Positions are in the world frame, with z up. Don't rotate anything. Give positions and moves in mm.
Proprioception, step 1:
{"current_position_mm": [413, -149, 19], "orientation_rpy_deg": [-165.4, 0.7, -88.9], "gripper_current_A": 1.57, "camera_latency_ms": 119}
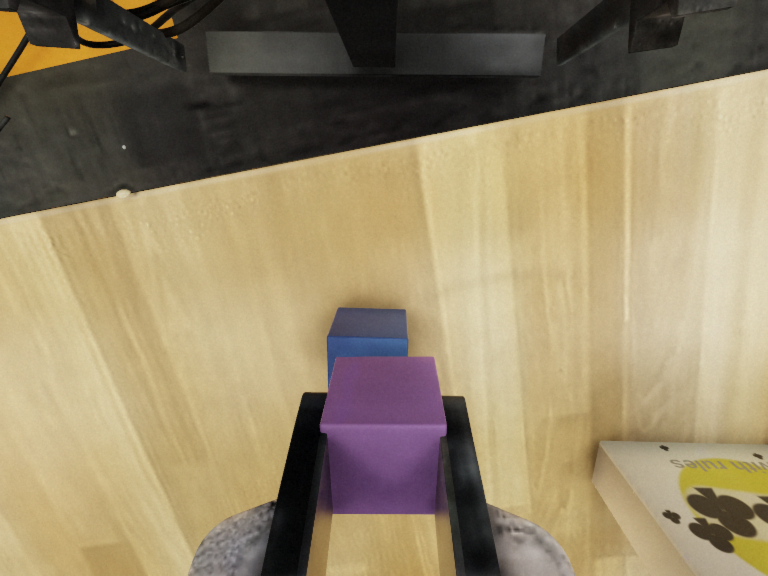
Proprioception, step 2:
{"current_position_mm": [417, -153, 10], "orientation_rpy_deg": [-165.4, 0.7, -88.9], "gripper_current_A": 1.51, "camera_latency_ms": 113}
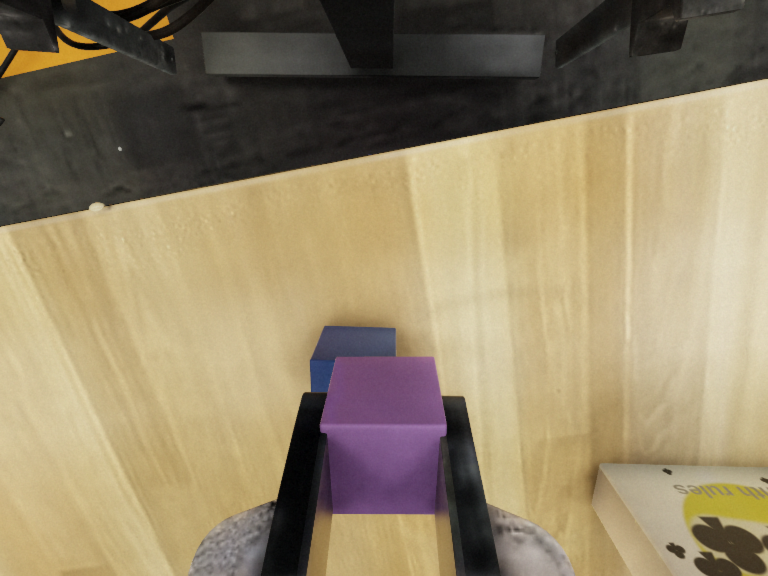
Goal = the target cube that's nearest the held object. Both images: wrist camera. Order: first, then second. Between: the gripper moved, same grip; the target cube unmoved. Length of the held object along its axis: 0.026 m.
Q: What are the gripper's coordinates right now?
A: [417, -153, 10]
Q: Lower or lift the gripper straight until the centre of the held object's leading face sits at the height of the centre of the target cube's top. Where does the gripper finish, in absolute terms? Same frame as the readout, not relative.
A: [417, -153, 0]
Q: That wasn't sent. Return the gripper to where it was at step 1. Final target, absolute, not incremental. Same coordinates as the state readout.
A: [413, -149, 19]
